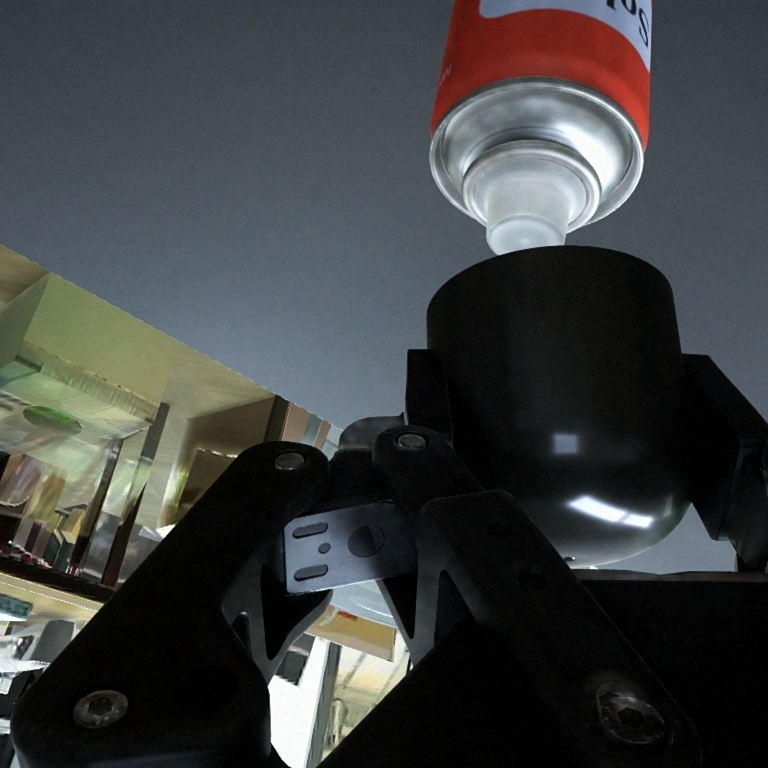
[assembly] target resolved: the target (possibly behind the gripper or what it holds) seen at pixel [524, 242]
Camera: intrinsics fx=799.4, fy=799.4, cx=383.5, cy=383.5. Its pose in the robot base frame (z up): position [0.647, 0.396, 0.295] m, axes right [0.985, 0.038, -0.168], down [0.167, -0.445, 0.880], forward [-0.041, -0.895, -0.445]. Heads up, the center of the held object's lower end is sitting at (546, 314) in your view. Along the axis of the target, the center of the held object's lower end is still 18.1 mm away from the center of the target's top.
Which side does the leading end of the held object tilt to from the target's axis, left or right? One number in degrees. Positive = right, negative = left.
-8
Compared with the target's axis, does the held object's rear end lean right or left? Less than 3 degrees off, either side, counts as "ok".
Right
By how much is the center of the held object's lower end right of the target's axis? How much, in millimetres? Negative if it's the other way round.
6.4
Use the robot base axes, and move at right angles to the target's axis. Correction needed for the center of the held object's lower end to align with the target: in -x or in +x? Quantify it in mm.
-x, 6.4 mm
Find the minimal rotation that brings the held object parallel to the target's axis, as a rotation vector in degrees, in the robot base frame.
[-1, -9, 0]
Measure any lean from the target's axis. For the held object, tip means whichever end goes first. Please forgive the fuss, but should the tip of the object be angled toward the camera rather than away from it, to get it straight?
No
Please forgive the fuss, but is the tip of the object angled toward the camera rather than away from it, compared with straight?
Yes
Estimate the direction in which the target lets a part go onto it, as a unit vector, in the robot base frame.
[0.00, 0.00, -1.00]
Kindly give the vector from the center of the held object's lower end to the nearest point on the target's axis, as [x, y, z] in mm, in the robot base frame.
[-6.4, 0.0, 0.0]
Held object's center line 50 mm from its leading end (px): (564, 542)
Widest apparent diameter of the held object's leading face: 247 px
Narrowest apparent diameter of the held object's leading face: 121 px
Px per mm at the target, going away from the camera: 2.7
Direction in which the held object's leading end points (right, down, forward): [0.02, -0.90, 0.43]
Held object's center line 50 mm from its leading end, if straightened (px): (526, 537)
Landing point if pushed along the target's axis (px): (552, 247)
